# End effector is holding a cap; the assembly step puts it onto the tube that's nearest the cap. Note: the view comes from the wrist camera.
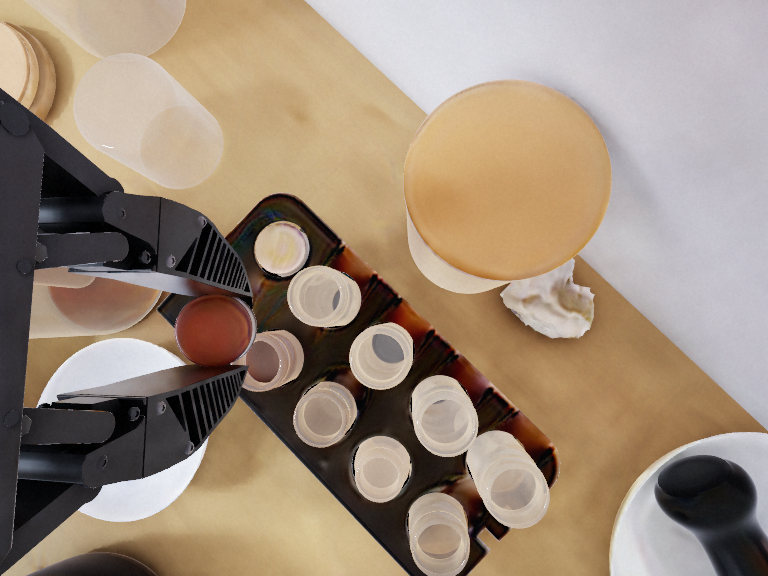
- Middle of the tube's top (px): (256, 363)
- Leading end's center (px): (220, 328)
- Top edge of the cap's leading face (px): (215, 293)
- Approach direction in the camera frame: [0.07, 0.07, 1.00]
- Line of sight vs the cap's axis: 10°
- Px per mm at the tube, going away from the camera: 2.1
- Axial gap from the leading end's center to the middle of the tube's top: 15 mm
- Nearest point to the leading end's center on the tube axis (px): (243, 367)
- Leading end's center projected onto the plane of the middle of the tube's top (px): (234, 328)
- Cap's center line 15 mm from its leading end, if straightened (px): (203, 329)
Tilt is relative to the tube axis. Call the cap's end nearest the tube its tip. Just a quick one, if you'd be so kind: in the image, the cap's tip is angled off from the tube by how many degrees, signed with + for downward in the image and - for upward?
-3°
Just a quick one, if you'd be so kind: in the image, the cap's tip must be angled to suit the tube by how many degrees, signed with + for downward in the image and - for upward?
+3°
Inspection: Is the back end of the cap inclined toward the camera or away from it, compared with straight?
The back end is inclined 15° toward the camera.
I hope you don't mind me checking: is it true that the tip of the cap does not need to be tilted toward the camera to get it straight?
No
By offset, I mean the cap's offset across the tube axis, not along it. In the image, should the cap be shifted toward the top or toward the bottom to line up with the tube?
Toward the bottom
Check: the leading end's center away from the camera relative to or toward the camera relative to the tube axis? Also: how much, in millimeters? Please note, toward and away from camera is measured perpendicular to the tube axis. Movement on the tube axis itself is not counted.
Away, 8 mm
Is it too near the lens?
No
